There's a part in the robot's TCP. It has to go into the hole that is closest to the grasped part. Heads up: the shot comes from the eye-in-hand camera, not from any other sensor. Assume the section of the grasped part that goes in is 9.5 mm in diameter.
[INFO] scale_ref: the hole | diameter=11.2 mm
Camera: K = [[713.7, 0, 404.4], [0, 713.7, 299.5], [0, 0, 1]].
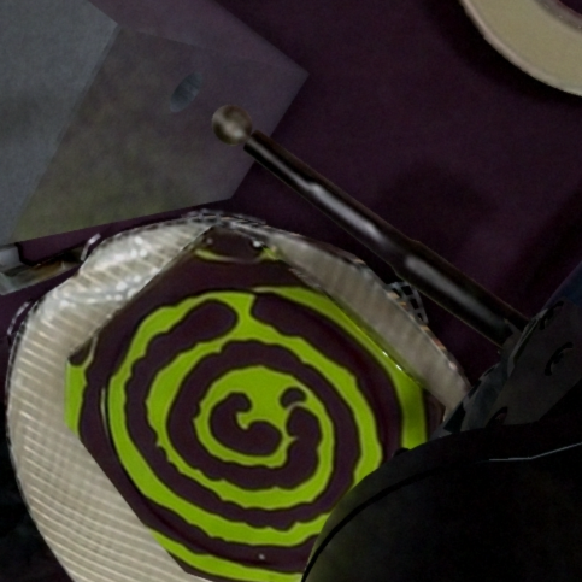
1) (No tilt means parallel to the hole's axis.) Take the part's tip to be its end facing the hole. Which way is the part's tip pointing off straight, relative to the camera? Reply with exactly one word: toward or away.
toward
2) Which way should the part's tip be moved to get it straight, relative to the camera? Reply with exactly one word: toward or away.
away
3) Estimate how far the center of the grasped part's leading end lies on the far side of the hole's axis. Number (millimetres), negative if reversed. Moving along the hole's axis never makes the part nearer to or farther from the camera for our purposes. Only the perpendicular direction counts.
2.9
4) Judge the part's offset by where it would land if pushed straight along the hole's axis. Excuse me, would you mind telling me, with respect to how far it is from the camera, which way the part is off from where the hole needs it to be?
Too far from the camera
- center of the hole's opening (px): [186, 92]
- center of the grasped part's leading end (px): [215, 112]
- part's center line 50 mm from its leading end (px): [384, 236]
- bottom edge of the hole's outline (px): [172, 111]
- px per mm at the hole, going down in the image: 4.3
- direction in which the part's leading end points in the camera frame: [-0.80, -0.57, -0.19]
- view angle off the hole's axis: 66 degrees
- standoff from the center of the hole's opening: 7.2 mm
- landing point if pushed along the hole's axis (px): [191, 94]
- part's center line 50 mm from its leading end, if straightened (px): [381, 240]
